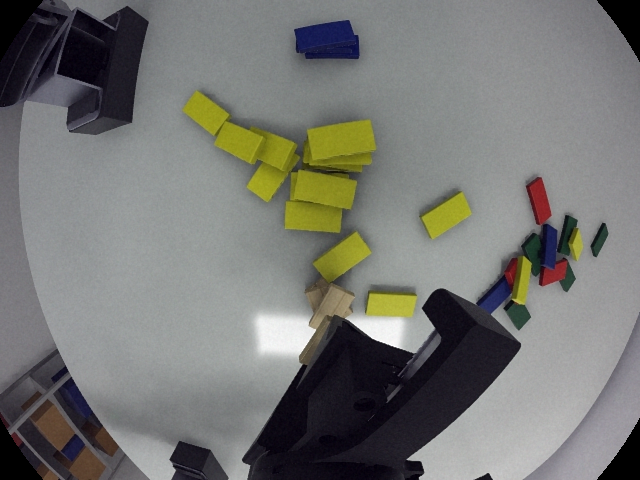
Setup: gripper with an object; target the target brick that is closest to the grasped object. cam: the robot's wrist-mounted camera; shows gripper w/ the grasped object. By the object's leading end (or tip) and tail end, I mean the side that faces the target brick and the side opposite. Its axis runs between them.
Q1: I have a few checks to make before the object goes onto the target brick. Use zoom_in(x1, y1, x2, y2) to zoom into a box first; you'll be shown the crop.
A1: zoom_in(260, 260, 400, 400)
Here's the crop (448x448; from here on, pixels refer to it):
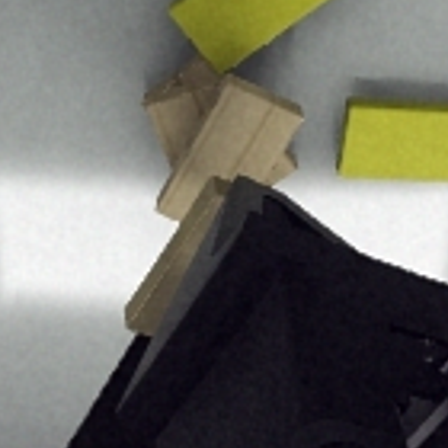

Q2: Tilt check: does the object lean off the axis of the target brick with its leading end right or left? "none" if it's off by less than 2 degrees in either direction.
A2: Left

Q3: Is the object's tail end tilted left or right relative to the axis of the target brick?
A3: Right

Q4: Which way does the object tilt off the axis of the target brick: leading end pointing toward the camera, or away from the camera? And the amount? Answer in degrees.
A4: 6 degrees toward

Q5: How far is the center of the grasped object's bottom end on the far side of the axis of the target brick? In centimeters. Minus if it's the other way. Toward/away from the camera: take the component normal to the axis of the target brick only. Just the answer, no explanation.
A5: 0.5

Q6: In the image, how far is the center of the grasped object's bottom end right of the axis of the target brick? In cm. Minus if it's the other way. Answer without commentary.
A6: -0.4

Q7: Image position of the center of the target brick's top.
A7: (227, 167)

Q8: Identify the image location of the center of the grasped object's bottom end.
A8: (207, 258)

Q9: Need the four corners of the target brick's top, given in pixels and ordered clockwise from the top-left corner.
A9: (226, 81), (306, 117), (227, 244), (152, 213)

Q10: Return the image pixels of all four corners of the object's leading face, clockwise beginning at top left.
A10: (211, 173), (297, 202), (204, 330), (122, 308)

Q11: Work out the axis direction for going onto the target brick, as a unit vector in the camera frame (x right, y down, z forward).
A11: [0.04, -0.22, 0.97]

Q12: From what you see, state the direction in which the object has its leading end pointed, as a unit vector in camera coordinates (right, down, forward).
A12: [-0.14, -0.32, 0.94]

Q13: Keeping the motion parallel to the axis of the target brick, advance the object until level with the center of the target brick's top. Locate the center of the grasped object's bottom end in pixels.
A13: (210, 186)
